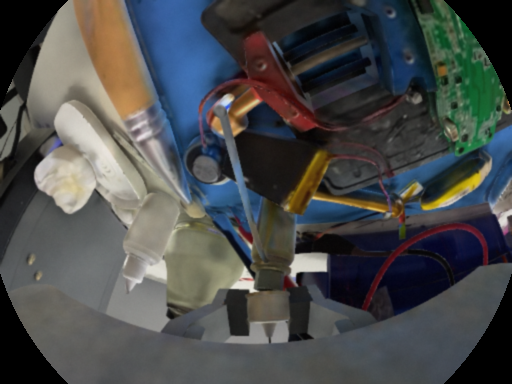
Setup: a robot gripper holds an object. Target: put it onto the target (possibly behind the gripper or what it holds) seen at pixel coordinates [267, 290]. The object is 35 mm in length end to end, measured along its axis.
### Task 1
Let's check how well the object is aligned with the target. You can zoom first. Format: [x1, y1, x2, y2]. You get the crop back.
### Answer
[220, 250, 320, 350]
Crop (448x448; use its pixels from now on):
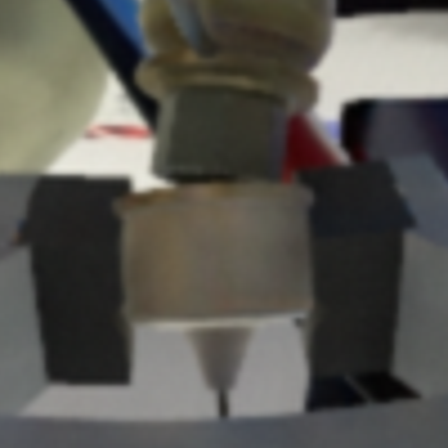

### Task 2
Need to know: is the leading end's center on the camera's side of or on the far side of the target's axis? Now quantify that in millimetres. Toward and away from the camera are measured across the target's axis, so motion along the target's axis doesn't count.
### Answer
Hard to tell from this view: somewhere between 8.0 mm to the camera's side and 4.0 mm to the far side. A closer look or another angle would help.

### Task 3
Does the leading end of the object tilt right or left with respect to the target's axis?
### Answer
left

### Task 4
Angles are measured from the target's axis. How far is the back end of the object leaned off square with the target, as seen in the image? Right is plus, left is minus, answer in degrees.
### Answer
10°

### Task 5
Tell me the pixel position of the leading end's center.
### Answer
(213, 201)

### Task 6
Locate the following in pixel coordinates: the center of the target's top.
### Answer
(214, 182)

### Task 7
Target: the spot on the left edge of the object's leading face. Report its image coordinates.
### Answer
(113, 204)

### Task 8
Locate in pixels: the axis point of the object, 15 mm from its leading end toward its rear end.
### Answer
(219, 347)

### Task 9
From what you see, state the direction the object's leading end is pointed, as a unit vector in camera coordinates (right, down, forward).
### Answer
[-0.02, -0.74, 0.67]

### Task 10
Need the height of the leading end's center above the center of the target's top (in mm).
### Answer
2.8

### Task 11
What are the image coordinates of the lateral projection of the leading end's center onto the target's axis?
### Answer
(211, 207)

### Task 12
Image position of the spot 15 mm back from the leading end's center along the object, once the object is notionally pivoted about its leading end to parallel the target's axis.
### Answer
(191, 346)

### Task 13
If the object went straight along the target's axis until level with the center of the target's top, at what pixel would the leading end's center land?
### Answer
(217, 175)
